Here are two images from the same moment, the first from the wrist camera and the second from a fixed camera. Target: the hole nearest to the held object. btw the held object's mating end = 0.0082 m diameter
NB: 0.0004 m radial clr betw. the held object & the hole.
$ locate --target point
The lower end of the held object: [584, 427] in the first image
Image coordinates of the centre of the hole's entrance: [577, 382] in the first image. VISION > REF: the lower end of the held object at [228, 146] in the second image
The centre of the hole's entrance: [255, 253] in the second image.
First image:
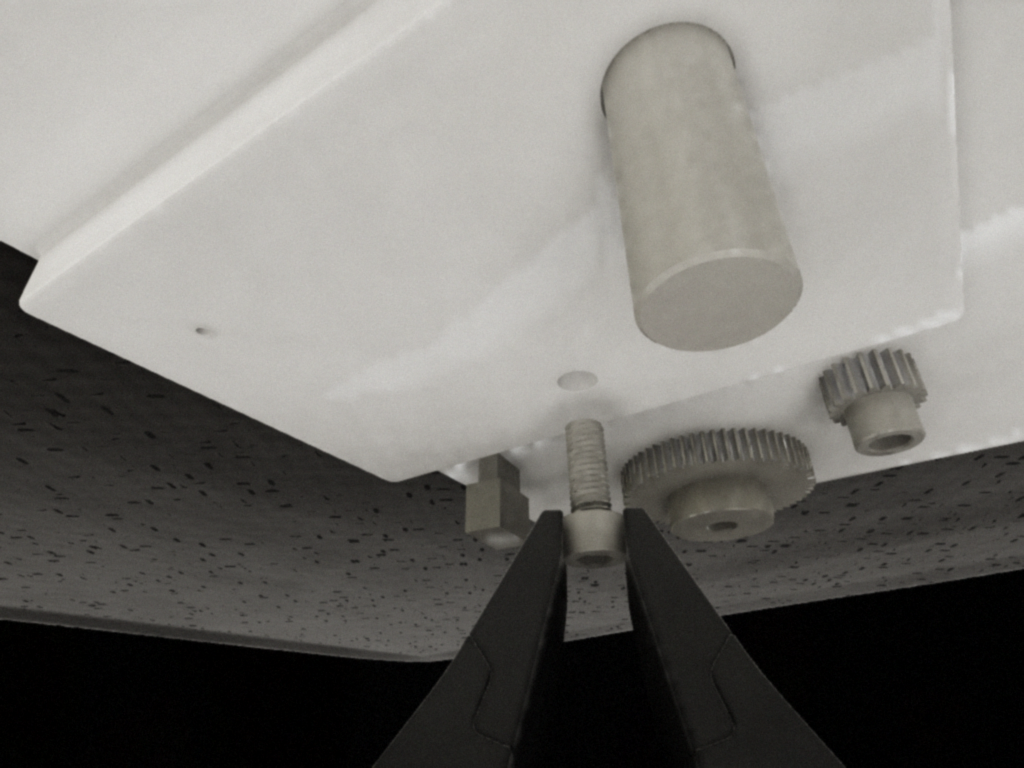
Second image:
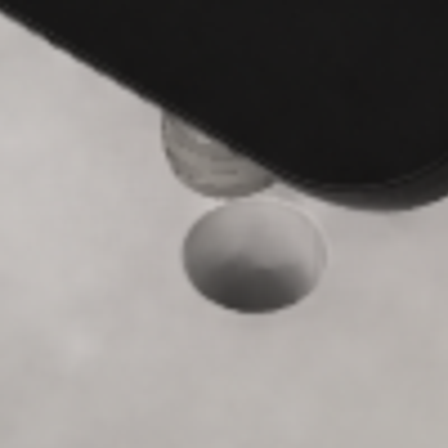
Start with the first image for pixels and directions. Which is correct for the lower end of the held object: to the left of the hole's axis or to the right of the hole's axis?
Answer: right

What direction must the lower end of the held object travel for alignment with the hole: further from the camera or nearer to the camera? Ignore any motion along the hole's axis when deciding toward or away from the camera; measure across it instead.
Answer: further

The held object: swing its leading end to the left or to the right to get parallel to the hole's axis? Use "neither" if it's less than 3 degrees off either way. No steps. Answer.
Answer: neither

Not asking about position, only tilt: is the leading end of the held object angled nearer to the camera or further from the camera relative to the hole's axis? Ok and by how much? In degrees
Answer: 0 degrees

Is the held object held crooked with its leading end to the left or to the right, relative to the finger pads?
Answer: left
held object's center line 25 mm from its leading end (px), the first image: [594, 542]
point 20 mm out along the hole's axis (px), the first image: [584, 463]
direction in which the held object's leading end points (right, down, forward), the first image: [-0.02, -0.86, 0.51]
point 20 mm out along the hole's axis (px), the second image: [255, 55]
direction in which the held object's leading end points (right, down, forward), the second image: [0.01, 0.62, 0.78]
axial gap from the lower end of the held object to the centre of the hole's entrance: 12.6 mm
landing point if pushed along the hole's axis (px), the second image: [228, 268]
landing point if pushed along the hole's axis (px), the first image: [580, 377]

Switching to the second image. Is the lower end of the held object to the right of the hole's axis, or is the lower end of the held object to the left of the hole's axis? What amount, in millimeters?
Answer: left, 1.7 mm

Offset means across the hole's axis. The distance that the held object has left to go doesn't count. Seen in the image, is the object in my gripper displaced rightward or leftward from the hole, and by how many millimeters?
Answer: Leftward, 1.7 mm
